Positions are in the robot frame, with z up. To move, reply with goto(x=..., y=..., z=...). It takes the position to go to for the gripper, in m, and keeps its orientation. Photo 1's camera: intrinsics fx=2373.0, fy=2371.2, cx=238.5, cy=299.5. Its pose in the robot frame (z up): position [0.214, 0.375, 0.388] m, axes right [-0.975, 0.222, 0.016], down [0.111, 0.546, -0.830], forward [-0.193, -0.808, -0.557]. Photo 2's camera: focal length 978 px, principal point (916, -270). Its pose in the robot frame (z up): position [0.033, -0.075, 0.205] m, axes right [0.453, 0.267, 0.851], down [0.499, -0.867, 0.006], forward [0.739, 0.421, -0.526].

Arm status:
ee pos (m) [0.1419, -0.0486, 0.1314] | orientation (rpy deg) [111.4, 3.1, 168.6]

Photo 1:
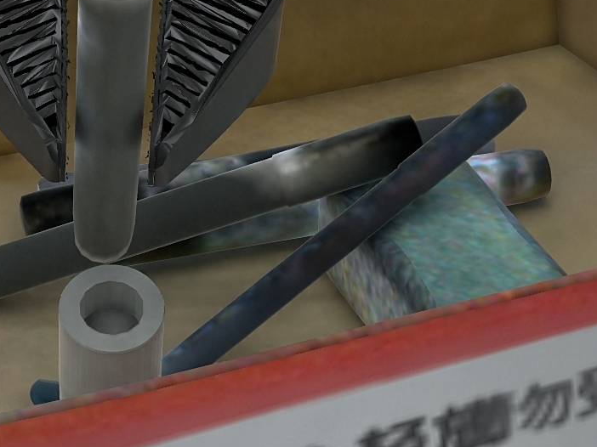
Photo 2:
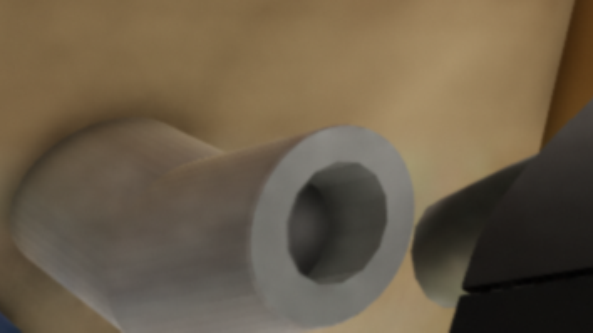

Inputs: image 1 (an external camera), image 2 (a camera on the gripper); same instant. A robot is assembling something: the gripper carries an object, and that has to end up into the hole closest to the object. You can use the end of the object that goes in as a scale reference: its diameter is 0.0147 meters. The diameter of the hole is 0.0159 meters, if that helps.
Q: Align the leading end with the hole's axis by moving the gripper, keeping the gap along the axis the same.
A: goto(x=0.1405, y=-0.0424, z=0.1289)
